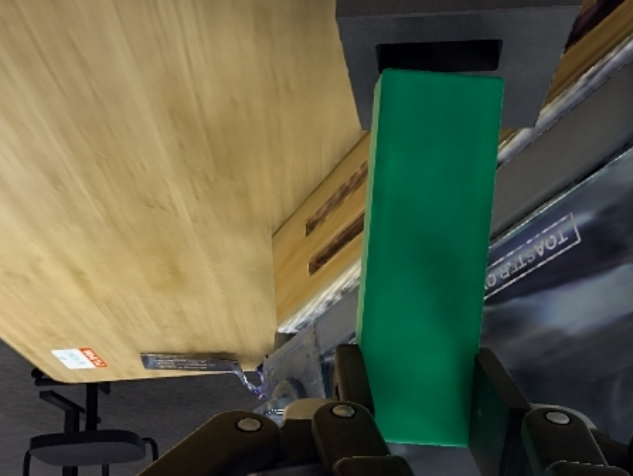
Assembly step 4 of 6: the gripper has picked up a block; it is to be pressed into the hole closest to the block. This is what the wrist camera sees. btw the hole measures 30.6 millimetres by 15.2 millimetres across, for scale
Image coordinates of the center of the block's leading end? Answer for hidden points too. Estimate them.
[437, 79]
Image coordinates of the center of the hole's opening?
[437, 57]
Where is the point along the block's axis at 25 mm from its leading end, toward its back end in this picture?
[428, 182]
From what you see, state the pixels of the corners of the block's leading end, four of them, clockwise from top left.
[383, 66], [506, 75], [487, 92], [374, 83]
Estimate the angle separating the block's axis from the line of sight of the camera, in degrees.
73.1
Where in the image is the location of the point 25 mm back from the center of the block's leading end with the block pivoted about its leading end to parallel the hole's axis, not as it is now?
[432, 178]
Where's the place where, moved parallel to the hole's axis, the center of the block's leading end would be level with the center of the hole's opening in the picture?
[439, 49]
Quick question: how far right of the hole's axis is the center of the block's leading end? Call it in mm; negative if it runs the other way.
0
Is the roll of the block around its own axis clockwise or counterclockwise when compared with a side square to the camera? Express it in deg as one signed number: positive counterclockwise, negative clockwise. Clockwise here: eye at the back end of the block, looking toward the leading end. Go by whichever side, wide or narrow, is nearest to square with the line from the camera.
-12.4
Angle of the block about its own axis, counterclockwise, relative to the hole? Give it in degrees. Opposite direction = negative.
-13.5
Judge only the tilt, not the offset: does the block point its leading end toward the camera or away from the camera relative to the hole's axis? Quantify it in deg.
10.1° toward
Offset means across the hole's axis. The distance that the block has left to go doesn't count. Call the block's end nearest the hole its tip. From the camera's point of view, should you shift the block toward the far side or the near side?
The far side
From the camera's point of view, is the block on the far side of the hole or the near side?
The near side
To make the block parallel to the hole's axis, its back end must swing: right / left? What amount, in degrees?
1.6° right
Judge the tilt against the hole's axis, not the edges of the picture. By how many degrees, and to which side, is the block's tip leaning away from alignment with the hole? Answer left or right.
1.6 degrees, right
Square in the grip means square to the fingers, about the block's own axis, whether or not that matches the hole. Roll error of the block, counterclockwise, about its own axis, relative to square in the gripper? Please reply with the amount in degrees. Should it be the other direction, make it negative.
-1.6
